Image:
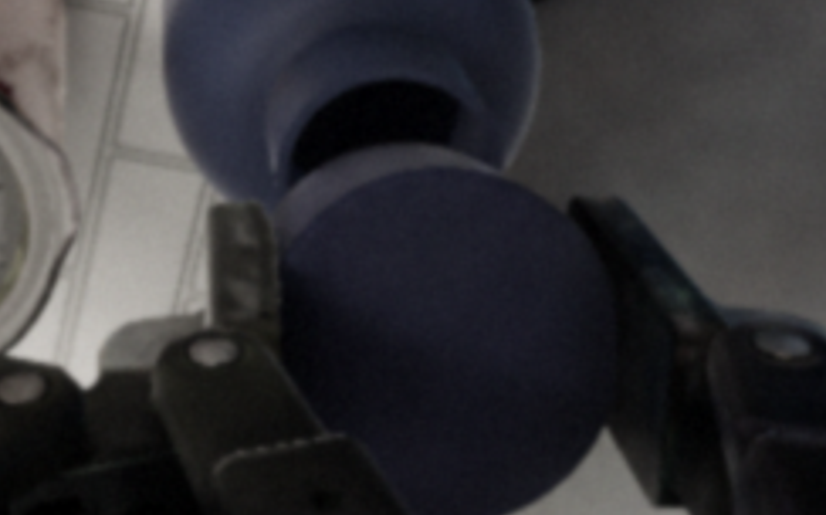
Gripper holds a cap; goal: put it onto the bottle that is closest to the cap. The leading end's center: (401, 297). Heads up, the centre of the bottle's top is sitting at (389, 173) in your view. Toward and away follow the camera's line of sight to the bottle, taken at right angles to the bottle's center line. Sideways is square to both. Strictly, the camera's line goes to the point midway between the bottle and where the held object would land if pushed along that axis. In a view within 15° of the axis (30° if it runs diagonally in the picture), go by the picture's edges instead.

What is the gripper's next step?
Tilt the cap's tail end 6° to the left and 17° away from the viewer, pivoting on its leading end. Shift the cap 4.4 mm to the right and 0.6 mm toward the viewer. Then guide it straight on.

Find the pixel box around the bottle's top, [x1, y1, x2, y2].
[274, 66, 504, 272]

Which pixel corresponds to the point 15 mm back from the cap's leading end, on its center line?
(422, 324)

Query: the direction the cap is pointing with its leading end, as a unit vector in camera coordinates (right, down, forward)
[0.00, -0.05, 1.00]

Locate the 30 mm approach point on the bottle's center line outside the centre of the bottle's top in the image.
(425, 268)

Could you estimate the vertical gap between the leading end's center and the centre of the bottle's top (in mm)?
34.2 mm

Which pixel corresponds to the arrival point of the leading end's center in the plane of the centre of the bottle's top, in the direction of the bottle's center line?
(364, 185)
